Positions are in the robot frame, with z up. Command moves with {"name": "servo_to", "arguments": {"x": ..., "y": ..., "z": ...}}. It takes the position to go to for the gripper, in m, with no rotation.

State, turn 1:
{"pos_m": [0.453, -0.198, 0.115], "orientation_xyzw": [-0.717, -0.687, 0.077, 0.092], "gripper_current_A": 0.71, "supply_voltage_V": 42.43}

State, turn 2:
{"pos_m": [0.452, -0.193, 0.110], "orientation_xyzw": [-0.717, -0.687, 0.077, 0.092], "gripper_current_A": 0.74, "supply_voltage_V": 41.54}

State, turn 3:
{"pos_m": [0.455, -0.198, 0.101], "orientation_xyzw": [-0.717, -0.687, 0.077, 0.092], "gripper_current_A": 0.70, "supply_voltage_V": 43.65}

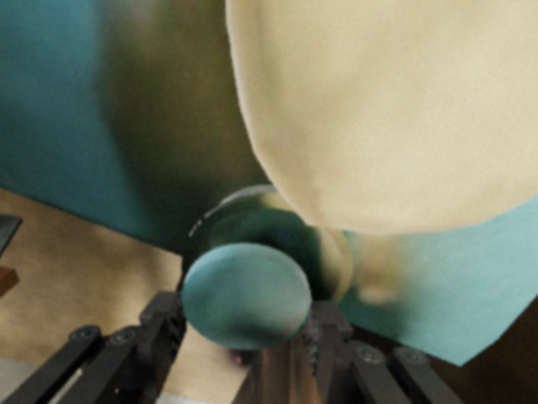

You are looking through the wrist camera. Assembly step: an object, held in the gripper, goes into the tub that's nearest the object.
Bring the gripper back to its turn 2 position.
{"name": "servo_to", "arguments": {"x": 0.452, "y": -0.193, "z": 0.110}}
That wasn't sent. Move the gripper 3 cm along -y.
{"name": "servo_to", "arguments": {"x": 0.455, "y": -0.228, "z": 0.101}}
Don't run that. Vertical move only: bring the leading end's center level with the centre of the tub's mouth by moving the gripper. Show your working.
Now at [0.455, -0.198, 0.101]
Move by [0.000, 0.000, -0.017]
x: 0.455 + 0.000 = 0.455
y: -0.198 + 0.000 = -0.198
z: 0.101 - 0.017 = 0.084
Final answer: {"name": "servo_to", "arguments": {"x": 0.455, "y": -0.198, "z": 0.084}}
